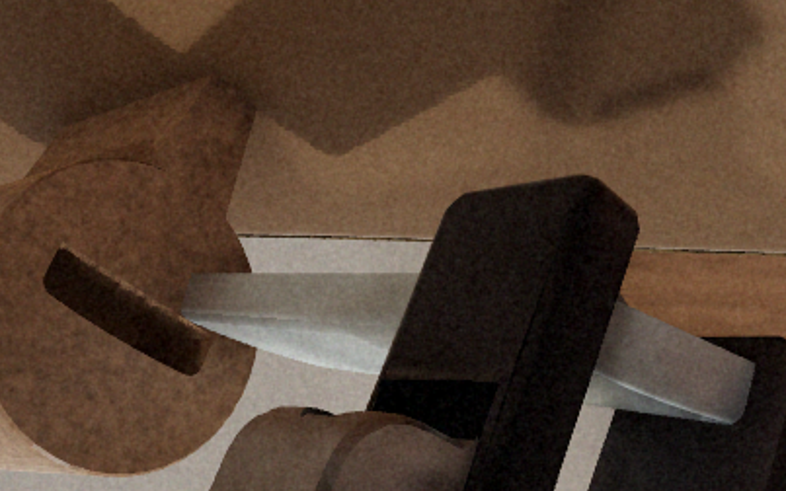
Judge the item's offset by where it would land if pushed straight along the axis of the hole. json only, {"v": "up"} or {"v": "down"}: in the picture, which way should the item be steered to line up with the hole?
{"v": "up"}
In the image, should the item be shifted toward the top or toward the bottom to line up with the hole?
Toward the top
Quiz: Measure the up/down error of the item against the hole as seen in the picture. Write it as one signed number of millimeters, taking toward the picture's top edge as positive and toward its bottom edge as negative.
-4 mm
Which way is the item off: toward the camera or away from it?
Away from the camera, 20 mm.
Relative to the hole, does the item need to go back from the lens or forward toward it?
Forward toward the lens, 20 mm.
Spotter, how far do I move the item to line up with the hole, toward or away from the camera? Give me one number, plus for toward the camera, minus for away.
+20 mm
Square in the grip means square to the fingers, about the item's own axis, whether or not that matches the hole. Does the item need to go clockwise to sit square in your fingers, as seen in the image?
Yes
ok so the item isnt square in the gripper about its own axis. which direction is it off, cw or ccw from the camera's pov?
ccw
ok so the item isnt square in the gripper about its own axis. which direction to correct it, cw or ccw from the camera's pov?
cw
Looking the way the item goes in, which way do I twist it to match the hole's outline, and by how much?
Clockwise, 10°
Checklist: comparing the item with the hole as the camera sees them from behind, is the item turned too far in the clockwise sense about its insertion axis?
No
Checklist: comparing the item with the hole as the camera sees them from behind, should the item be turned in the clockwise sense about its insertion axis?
Yes
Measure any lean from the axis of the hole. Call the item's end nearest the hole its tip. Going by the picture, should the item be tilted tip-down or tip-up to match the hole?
tip-down
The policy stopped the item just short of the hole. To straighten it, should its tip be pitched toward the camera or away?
Its tip should be pitched toward the camera.
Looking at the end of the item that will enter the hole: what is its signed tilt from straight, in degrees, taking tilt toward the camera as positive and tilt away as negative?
-13°
